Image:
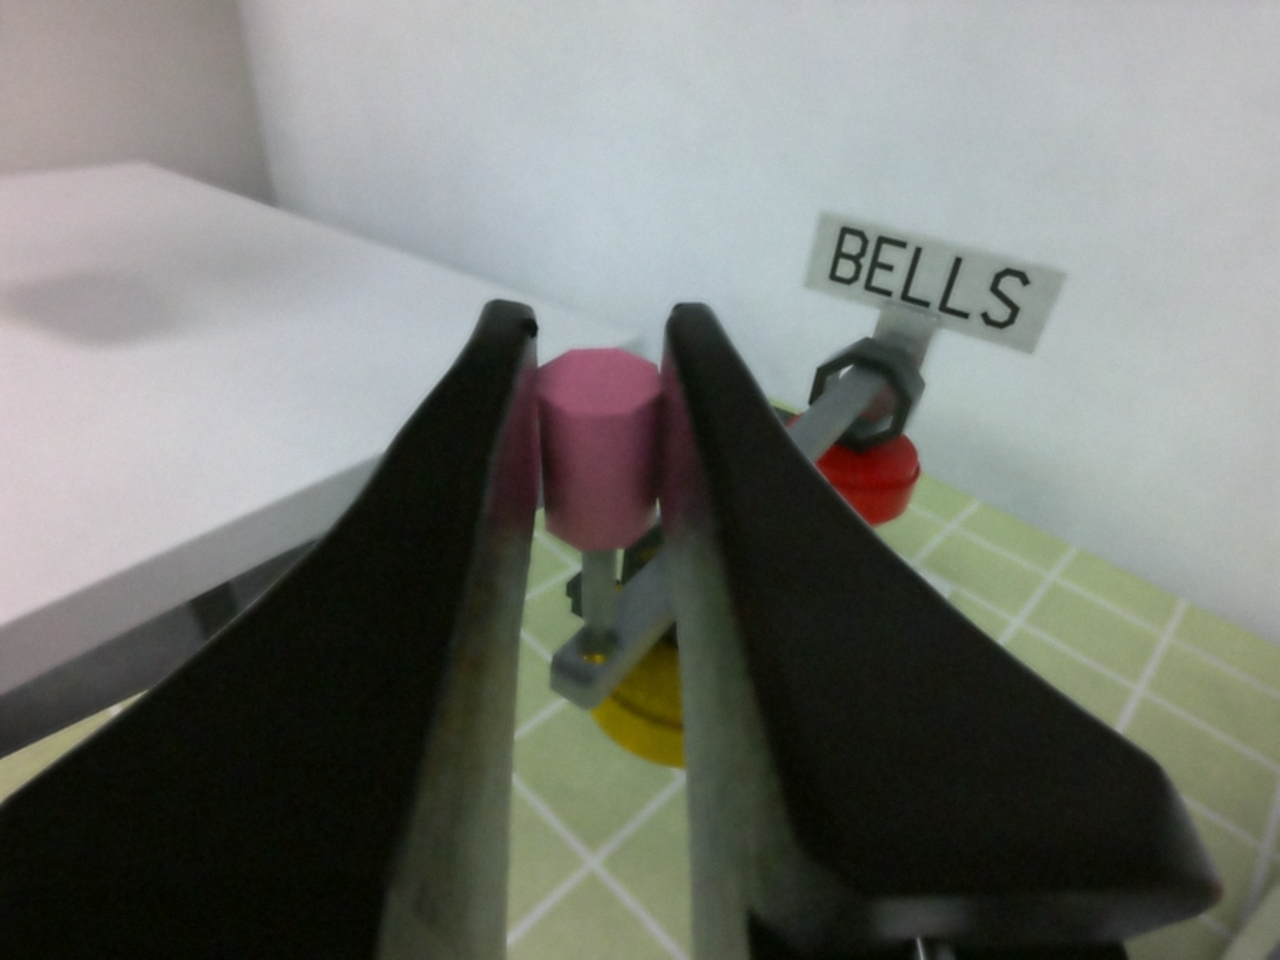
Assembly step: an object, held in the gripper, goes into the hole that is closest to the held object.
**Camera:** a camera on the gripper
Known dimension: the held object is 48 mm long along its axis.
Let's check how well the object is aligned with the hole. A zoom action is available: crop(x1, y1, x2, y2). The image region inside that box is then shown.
crop(480, 490, 690, 700)
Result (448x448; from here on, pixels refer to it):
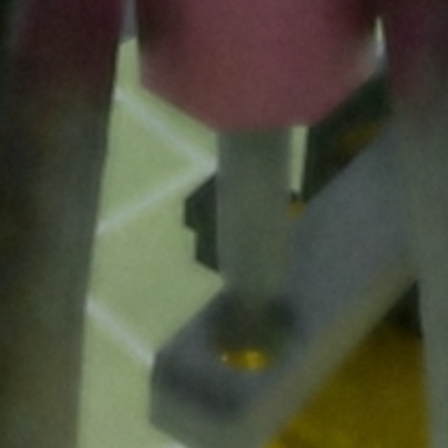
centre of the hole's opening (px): (250, 329)
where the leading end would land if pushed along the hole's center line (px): (251, 323)

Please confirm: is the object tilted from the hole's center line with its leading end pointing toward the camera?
no

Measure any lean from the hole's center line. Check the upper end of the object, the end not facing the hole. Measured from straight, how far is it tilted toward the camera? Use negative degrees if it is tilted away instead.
4.4°

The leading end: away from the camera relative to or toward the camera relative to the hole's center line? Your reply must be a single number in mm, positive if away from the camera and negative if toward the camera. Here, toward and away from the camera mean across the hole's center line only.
0.7
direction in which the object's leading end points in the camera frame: [-0.04, 0.77, 0.64]
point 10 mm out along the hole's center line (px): (258, 235)
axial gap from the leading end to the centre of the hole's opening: 2.0 mm

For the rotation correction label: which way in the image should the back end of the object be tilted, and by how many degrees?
Right, 3.0°

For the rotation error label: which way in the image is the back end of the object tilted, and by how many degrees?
Left, 3.0°
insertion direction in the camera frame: [-0.09, 0.81, 0.57]
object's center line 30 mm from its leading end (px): (254, 3)
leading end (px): (253, 304)
